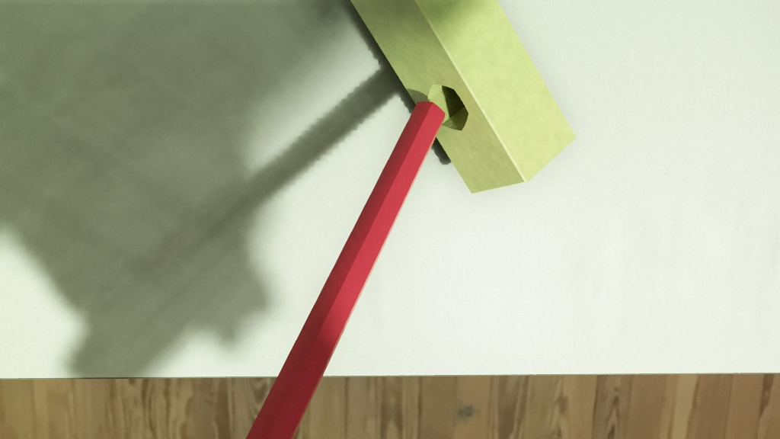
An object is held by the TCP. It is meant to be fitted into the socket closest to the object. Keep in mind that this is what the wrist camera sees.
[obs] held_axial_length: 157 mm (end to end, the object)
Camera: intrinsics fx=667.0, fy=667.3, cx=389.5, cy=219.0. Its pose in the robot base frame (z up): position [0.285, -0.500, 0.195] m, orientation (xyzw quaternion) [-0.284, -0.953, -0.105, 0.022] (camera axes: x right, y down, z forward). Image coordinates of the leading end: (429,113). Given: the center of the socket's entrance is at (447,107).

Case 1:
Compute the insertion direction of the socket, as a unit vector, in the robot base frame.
[-0.89, 0.00, -0.46]
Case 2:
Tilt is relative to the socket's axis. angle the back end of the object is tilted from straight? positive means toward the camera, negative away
+8°
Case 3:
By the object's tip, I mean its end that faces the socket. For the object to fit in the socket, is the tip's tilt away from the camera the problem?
Yes
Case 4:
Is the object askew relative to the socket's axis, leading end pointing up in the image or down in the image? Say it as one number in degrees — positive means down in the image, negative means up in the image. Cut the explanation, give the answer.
-21
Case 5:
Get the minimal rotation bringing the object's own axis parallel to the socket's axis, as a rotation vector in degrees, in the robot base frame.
[9, 10, -18]
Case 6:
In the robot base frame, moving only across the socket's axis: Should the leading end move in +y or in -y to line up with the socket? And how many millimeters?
1.1 mm +y
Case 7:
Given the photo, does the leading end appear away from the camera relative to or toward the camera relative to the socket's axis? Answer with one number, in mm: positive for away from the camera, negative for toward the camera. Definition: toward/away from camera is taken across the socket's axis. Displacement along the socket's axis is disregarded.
2.9
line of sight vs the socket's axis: 54 degrees
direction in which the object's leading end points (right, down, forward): [0.38, -0.79, 0.49]
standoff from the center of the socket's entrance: 3.1 mm
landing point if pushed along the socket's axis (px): (438,106)
